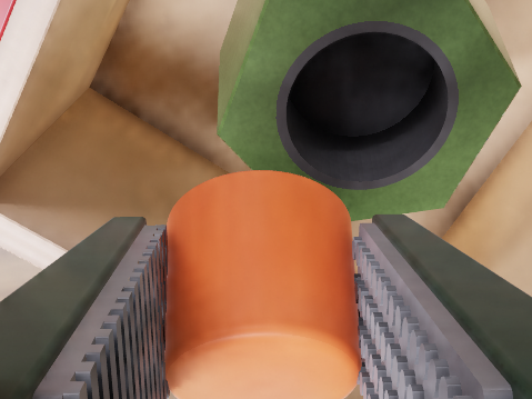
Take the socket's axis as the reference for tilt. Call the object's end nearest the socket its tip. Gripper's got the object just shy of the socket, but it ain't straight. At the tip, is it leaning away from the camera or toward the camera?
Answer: Toward
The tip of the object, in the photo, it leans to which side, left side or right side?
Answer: right
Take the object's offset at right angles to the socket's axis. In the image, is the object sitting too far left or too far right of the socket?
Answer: Left
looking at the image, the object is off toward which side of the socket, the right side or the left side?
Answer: the left side
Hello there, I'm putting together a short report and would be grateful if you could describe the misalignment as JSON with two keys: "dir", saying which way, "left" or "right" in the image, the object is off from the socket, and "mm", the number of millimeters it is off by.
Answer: {"dir": "left", "mm": 19.0}
